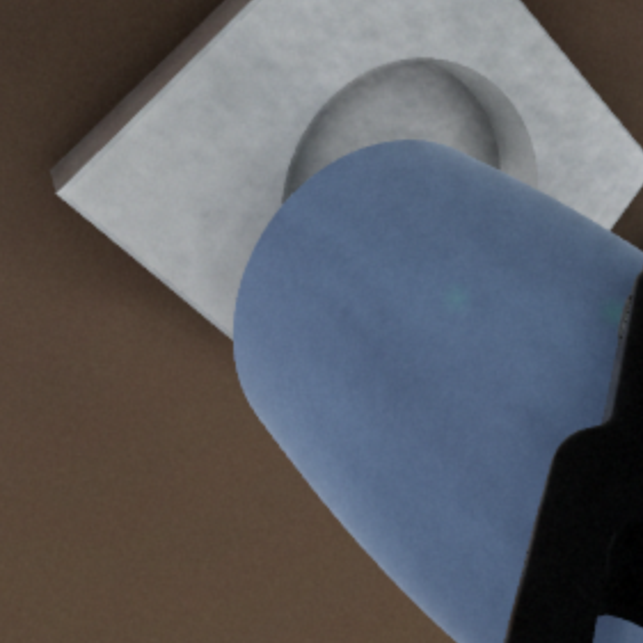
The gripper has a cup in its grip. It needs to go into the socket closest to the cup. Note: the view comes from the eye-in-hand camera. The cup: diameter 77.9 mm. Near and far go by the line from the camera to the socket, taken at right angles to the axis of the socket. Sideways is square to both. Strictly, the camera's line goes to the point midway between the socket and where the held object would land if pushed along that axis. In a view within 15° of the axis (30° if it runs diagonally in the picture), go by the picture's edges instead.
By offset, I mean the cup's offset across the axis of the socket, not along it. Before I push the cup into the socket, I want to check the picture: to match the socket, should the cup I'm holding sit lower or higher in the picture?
higher
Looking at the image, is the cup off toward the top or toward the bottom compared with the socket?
It's off toward the bottom of the image.
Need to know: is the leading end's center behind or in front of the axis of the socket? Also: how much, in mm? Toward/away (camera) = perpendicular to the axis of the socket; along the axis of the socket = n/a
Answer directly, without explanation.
in front, 10.8 mm
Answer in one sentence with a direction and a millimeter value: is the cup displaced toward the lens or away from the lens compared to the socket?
It is displaced 10.8 mm toward the lens.
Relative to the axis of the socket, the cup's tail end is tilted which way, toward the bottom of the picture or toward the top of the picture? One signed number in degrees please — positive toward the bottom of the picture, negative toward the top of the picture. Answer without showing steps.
2
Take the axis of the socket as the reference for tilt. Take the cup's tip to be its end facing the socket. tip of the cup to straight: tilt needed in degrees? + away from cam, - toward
+5°
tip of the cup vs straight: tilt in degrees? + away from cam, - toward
-5°
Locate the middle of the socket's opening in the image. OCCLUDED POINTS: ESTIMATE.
(420,200)
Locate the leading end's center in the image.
(390,298)
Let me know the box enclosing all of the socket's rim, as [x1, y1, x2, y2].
[281, 57, 538, 343]
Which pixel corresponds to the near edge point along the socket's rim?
(304,130)
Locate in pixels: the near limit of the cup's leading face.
(261,231)
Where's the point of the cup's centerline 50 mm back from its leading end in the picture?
(513,397)
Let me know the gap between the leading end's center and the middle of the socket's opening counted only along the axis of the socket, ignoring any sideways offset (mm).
30.2 mm
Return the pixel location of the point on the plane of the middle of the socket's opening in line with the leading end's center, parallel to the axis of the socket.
(345,264)
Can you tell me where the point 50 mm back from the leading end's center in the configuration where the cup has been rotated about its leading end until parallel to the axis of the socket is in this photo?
(500,379)
